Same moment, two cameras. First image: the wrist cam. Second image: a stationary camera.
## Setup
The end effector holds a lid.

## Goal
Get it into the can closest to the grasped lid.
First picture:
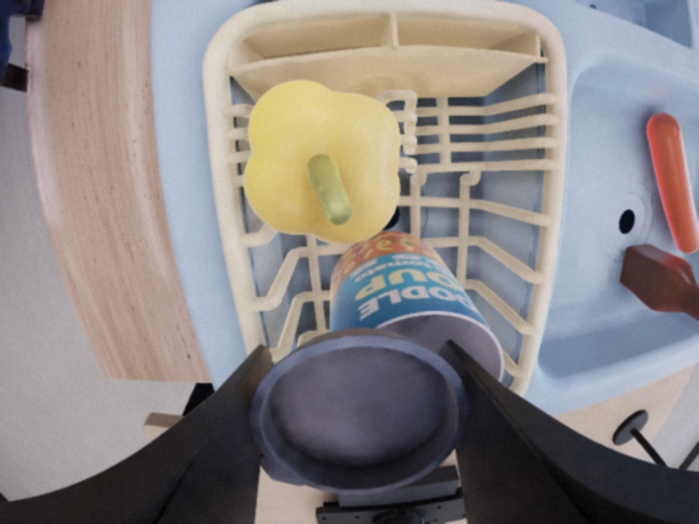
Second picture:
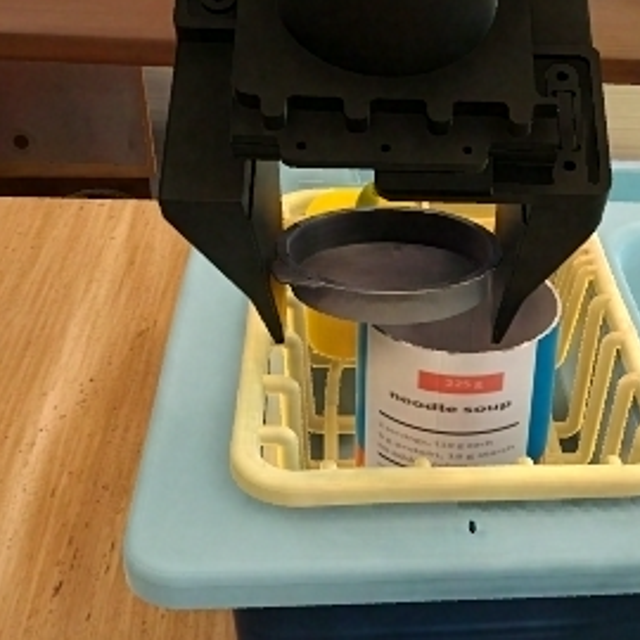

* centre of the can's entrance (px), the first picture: (420, 388)
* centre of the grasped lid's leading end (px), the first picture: (358, 407)
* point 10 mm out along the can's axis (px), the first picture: (426, 408)
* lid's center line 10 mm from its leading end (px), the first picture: (360, 427)
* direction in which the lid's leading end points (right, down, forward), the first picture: [-0.02, -0.28, 0.96]
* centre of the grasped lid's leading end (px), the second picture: (390, 281)
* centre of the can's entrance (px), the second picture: (460, 299)
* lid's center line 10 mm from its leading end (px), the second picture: (390, 250)
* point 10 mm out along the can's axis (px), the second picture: (462, 271)
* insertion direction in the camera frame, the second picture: [-0.11, 0.86, 0.50]
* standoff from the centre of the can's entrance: 6.2 mm
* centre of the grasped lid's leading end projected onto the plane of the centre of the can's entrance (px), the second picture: (389, 299)
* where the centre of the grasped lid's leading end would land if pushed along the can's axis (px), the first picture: (357, 394)
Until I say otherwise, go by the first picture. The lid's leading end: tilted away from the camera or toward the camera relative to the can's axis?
away
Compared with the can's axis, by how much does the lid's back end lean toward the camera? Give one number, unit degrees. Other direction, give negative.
6
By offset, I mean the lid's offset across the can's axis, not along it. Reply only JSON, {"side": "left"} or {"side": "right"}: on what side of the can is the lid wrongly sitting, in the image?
{"side": "left"}
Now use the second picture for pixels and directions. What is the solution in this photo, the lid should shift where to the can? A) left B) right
B
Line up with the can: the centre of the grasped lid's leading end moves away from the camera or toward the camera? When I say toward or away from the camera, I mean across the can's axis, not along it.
away
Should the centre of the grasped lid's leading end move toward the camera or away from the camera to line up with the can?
away
